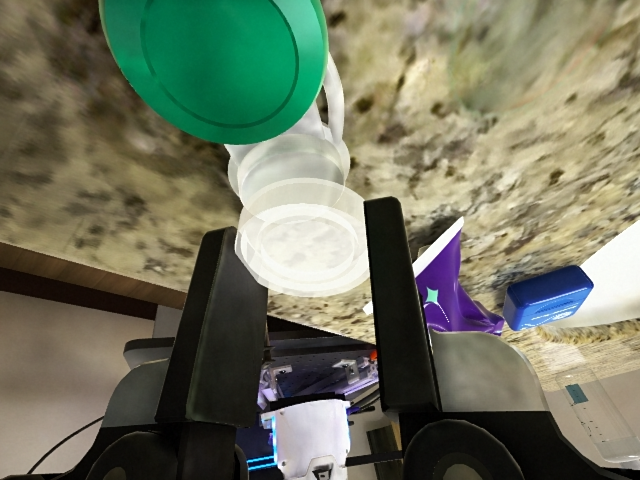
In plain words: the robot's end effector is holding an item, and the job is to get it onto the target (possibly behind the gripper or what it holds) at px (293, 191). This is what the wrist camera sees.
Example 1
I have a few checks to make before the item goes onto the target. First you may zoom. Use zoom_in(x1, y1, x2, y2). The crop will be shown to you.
zoom_in(210, 100, 410, 300)
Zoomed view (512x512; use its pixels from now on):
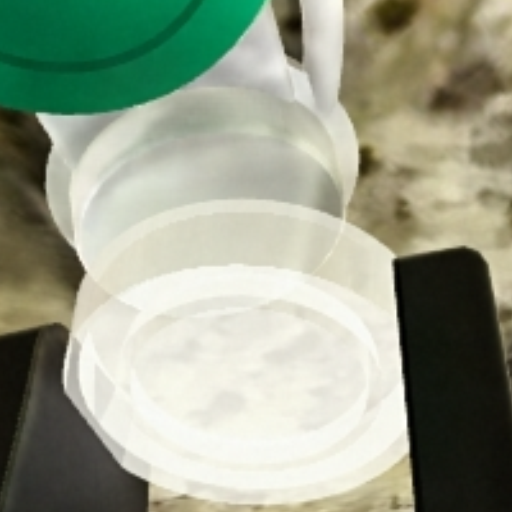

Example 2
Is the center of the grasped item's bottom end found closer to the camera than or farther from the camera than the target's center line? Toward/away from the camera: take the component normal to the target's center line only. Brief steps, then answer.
Leading end at x=253, y=342, target at x=213, y=234
Gap along the axis ≈ 12.4 mm
Pushed straight on, it lands at x=234, y=247
Its miss has a component of 16.8 px farther from the camera
Scale that way ≈ 7.32 px/mm
Offset = 16.8 / 7.32 = 2.3 mm
Answer: Farther

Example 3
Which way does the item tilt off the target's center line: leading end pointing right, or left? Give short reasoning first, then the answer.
Leading end at x=253, y=342
10 mm back along its center line: x=247, y=428
If it were straight, that would be at x=270, y=433
The difference has a component of 22.2 px left
At about 12.03 px/mm, that's 22.2 / 12.03 = 1.8 mm
Its rear end leans asin(1.8 / 10) = 10° that way, so its leading end points right
Answer: Right

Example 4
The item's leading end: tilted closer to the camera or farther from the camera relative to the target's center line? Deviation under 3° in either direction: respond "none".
Farther

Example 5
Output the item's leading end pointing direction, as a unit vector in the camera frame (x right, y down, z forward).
[0.02, -0.73, 0.68]

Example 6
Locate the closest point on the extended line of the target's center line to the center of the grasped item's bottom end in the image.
x=230, y=329
